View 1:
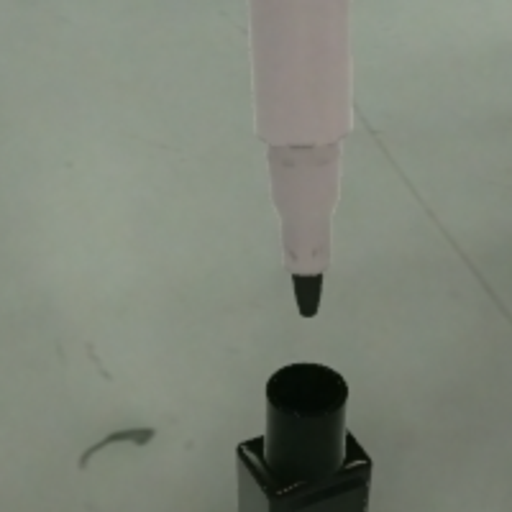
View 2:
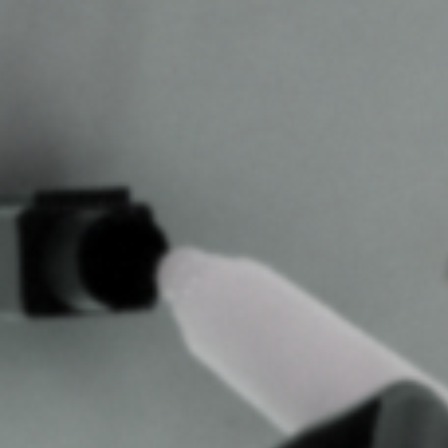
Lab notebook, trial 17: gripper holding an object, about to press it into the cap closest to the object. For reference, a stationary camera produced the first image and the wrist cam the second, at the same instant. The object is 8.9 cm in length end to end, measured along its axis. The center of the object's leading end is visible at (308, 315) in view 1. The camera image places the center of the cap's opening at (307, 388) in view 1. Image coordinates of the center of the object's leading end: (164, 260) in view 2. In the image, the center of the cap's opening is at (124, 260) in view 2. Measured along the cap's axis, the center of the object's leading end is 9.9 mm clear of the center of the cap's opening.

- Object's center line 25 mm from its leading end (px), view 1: (300, 52)
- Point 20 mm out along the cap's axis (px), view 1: (314, 229)
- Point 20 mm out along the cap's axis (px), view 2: (204, 259)
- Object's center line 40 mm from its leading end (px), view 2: (333, 389)
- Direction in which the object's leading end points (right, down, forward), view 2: [-0.35, -0.27, 0.90]
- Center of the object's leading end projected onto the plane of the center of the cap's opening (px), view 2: (126, 261)
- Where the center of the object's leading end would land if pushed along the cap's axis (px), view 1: (305, 388)

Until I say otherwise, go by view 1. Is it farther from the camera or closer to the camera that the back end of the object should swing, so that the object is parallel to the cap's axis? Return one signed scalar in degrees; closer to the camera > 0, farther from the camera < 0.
13

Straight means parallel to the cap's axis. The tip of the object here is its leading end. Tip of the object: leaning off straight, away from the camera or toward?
Toward

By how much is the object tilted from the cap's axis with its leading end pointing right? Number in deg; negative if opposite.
4

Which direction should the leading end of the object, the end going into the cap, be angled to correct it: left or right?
left

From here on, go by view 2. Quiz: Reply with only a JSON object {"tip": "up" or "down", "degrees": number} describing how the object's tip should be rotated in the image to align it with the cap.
{"tip": "down", "degrees": 13}
